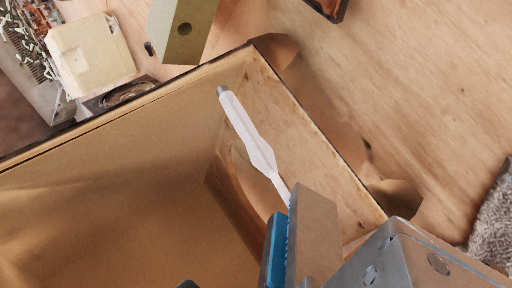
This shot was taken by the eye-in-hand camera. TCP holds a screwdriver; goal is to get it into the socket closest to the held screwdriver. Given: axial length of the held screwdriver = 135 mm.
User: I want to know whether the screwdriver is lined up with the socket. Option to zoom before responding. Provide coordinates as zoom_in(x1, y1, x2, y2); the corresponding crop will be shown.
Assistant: zoom_in(130, 0, 280, 150)
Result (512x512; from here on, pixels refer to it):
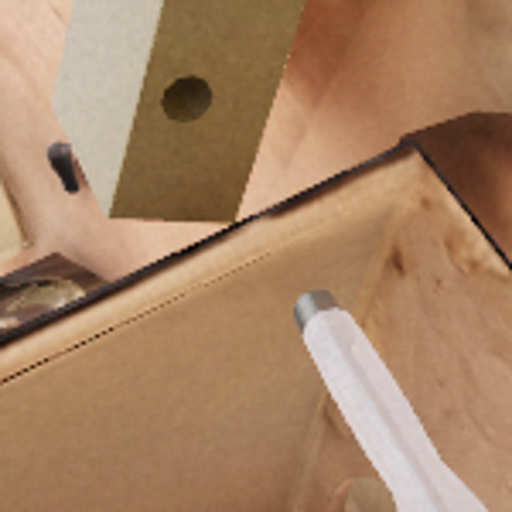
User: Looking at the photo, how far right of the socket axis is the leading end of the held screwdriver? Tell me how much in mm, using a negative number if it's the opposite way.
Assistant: 0.6
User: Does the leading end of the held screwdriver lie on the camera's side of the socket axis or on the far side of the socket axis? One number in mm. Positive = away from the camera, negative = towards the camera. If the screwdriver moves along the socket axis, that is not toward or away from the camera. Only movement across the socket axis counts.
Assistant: 1.0
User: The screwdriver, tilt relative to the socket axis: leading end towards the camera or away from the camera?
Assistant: away
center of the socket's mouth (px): [187, 99]
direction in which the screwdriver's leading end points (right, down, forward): [-0.40, -0.66, 0.63]
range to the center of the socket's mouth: 32.7 cm
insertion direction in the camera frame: [-0.42, -0.70, 0.58]
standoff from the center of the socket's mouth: 70.6 mm
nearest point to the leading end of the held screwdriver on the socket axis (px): [308, 305]
